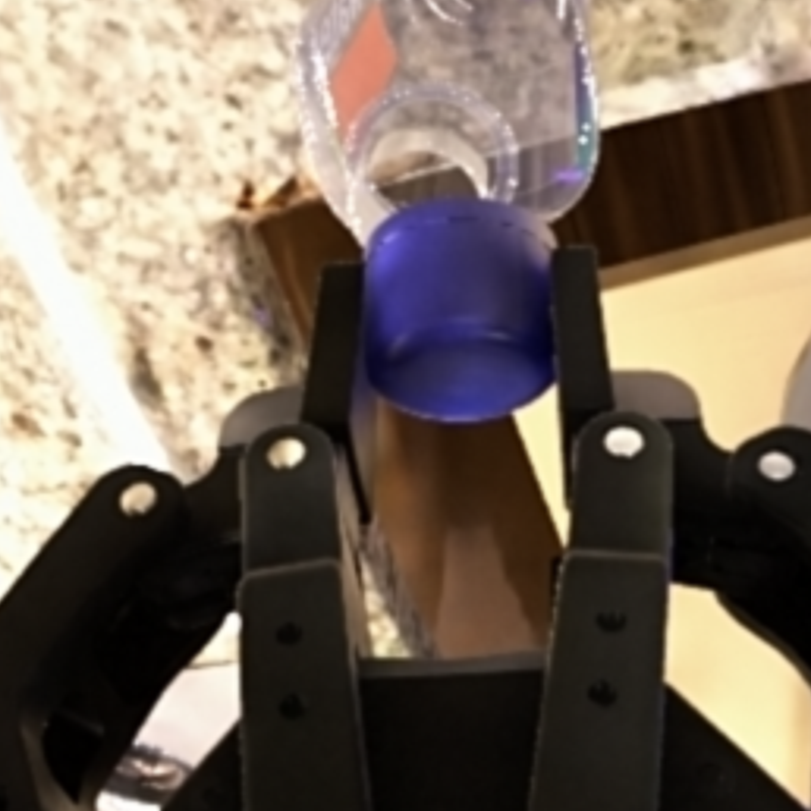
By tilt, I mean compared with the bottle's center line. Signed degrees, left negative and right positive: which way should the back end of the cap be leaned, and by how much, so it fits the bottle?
-10°

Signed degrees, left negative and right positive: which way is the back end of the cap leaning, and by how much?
+10°

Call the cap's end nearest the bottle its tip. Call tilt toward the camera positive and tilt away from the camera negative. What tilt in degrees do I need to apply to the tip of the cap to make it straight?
-27°

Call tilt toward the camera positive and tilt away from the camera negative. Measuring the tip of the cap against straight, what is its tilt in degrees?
+27°

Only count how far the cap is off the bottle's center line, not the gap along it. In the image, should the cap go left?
Yes

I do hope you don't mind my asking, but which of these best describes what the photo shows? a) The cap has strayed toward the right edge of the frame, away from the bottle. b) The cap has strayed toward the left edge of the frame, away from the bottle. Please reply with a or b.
a

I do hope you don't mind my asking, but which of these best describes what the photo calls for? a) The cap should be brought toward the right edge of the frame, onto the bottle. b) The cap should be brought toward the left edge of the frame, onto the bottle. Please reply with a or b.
b
